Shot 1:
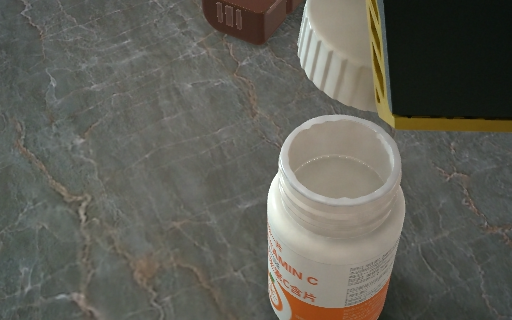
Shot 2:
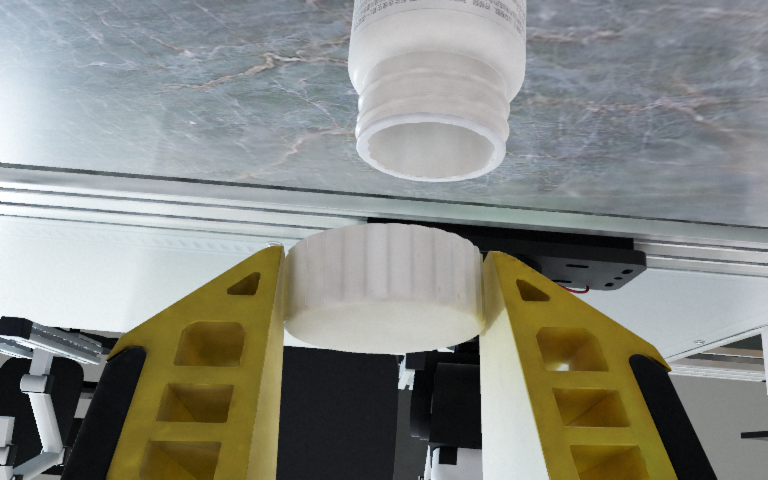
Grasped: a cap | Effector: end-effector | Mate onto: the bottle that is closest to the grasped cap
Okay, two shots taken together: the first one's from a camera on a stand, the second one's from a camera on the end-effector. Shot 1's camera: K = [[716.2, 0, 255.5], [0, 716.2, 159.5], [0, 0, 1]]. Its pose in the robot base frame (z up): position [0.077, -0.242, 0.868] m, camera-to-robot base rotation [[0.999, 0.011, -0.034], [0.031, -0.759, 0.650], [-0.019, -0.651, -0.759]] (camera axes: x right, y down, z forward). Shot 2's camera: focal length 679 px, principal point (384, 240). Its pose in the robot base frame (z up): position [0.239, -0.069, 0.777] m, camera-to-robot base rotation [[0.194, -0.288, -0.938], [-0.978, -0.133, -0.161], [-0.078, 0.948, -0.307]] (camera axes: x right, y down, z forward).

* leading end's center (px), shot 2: (384, 263)
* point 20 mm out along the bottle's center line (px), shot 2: (425, 232)
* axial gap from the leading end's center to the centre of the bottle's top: 30.7 mm
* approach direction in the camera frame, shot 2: [0.08, -0.95, 0.31]
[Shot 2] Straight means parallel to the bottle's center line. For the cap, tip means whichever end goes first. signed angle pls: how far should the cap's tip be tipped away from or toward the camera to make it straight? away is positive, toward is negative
-5°
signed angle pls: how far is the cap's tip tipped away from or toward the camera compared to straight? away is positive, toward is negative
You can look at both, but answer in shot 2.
+5°
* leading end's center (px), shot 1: (373, 55)
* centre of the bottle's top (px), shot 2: (430, 153)
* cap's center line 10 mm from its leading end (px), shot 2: (384, 308)
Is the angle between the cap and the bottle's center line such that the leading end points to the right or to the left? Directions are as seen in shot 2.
left
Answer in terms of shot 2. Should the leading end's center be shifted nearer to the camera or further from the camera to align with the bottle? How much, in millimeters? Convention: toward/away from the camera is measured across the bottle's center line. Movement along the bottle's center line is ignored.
9.0 mm further
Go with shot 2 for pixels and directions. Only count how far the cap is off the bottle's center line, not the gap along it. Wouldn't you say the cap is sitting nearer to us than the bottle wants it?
Yes
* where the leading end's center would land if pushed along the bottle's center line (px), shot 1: (362, 131)
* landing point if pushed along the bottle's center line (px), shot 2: (394, 133)
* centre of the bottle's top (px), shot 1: (340, 157)
